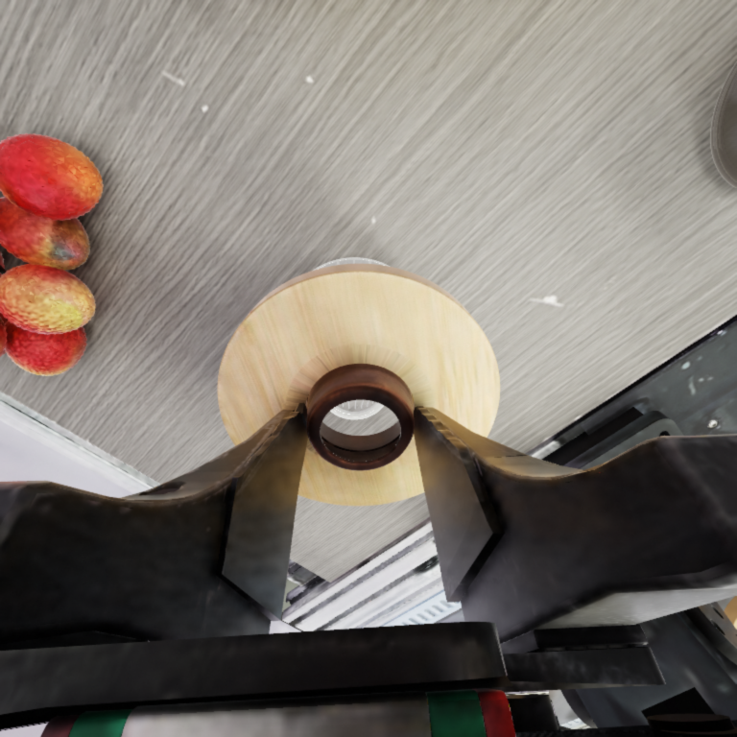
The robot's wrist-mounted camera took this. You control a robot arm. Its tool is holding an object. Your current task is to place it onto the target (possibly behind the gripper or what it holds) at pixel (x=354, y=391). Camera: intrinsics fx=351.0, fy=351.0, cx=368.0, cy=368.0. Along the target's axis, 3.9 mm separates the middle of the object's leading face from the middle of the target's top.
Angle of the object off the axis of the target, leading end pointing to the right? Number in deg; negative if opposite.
0
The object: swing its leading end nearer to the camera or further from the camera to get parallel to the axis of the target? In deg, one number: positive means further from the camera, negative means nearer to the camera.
2
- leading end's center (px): [360, 395]
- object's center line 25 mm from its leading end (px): [360, 429]
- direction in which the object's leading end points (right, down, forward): [-0.03, -0.48, 0.88]
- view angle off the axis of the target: 30°
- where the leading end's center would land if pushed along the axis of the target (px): [360, 391]
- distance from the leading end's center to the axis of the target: 2.7 mm
